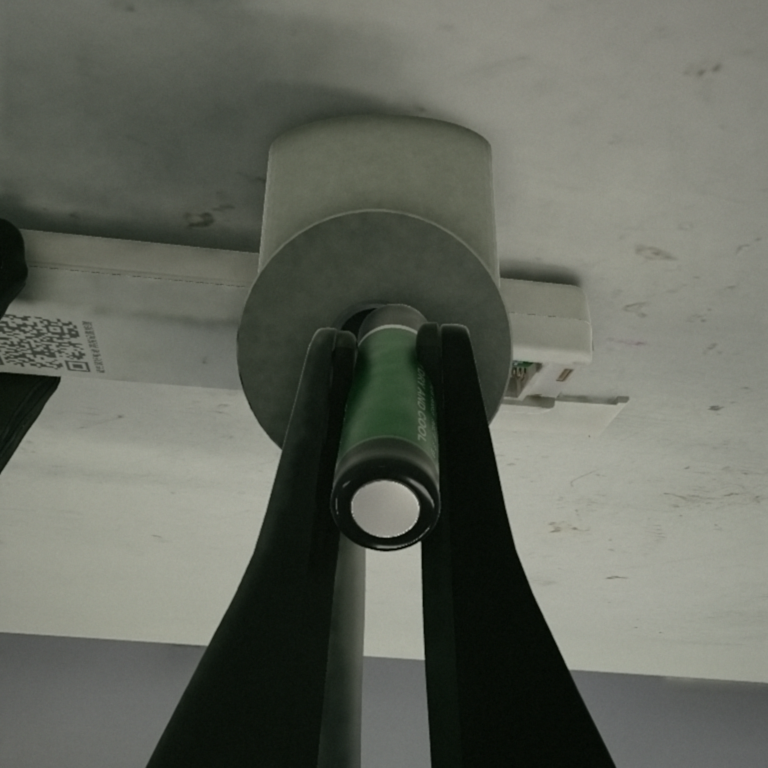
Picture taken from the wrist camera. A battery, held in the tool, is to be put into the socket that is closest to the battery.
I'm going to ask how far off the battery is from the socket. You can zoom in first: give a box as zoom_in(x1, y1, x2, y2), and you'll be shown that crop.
zoom_in(220, 140, 570, 490)
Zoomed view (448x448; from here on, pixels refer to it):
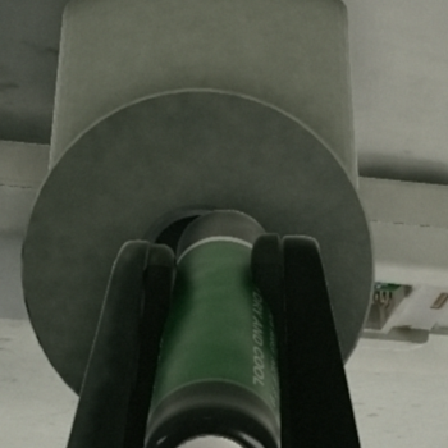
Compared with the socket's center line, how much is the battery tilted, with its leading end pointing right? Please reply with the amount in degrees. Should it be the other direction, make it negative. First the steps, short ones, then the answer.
Leading end at x=224, y=248
30 mm back along its center line: x=217, y=380
If it were straight, that would be at x=221, y=237
The difference has a component of 4.6 px left
At about 12.14 px/mm, that's 4.6 / 12.14 = 0.4 mm
Its back end leans asin(0.4 / 30) = 1° that way, so its leading end points right
So: +1
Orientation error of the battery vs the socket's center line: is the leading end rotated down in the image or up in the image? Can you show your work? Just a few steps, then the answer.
Leading end at x=224, y=248
30 mm back along its center line: x=217, y=380
If it were straight, that would be at x=221, y=237
The difference has a component of 143.2 px down in the image
At about 12.14 px/mm, that's 143.2 / 12.14 = 11.8 mm
Its back end leans asin(11.8 / 30) = 23° that way, so its leading end points up in the image
So: Up
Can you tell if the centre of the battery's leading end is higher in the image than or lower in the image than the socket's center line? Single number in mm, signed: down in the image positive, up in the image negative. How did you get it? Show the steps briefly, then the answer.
Leading end at x=224, y=248, socket at x=197, y=266
Gap along the axis ≈ 16.4 mm
Pushed straight in, it lands at x=226, y=252
Its miss has a component of 14.9 px up in the image
Scale that way ≈ 8.13 px/mm
Offset = 14.9 / 8.13 = 1.8 mm
So: -1.8
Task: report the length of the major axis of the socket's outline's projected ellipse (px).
114
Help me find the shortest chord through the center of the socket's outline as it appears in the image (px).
113
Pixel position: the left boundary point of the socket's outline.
x=140, y=266
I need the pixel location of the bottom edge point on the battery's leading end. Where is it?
x=225, y=289
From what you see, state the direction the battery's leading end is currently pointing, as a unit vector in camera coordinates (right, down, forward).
[0.03, -0.42, 0.91]
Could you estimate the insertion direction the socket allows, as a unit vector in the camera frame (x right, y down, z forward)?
[0.02, -0.03, 1.00]
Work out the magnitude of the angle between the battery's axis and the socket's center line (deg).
23
